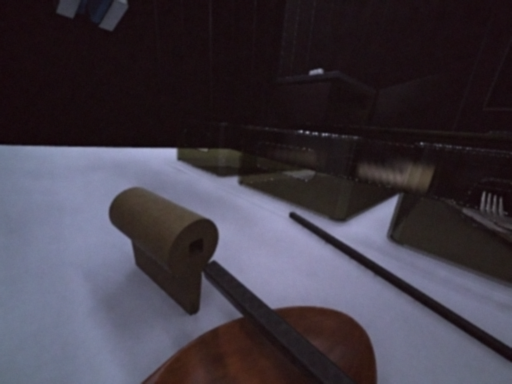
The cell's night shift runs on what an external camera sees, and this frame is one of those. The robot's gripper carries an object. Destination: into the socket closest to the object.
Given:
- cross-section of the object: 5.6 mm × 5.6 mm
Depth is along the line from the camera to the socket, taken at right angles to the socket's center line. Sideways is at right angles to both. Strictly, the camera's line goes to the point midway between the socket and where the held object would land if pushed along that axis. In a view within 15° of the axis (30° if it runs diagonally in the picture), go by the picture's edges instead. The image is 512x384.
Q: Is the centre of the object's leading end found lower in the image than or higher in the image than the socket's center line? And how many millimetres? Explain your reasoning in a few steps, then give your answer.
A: Leading end at (208,267), socket at (196,248)
Gap along the axis ≈ 6.7 mm
Pushed straight in, it lands at (196,259)
Its miss has a component of 9.4 px toward the bottom of the picture
Scale that way ≈ 2.91 px/mm
Offset = 9.4 / 2.91 = 3.2 mm
Final answer: 3.2 mm lower
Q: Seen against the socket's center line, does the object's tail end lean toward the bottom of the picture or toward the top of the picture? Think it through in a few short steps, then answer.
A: Leading end at (208,267)
30 mm back along its center line: (272,327)
If it were straight, that would be at (280,316)
The difference has a component of 13.1 px toward the bottom of the picture
At about 4.09 px/mm, that's 13.1 / 4.09 = 3.2 mm
Its tail end leans asin(3.2 / 30) = 6° that way, so its leading end points toward the top of the picture
Final answer: down
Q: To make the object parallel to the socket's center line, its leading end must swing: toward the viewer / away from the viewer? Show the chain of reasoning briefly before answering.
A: Leading end at (208,267)
30 mm back along its center line: (272,327)
If it were straight, that would be at (280,316)
The difference has a component of 1.8 px toward the viewer
At about 1.08 px/mm, that's 1.8 / 1.08 = 1.7 mm
Its tail end leans asin(1.7 / 30) = 3° that way, so its leading end points away from the viewer
Final answer: toward
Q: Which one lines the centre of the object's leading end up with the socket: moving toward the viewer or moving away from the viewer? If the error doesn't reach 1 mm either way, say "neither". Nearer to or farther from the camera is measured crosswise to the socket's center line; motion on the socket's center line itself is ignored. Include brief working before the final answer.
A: Leading end at (208,267), socket at (196,248)
Gap along the axis ≈ 6.7 mm
Pushed straight in, it lands at (196,259)
Its miss has a component of 6.6 px away from the viewer
Scale that way ≈ 1.78 px/mm
Offset = 6.6 / 1.78 = 3.7 mm
Final answer: toward
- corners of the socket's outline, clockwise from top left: (188,243), (203,236), (203,252), (188,259)
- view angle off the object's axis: 51°
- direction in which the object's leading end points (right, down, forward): [-0.71, -0.30, 0.63]
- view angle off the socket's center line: 48°
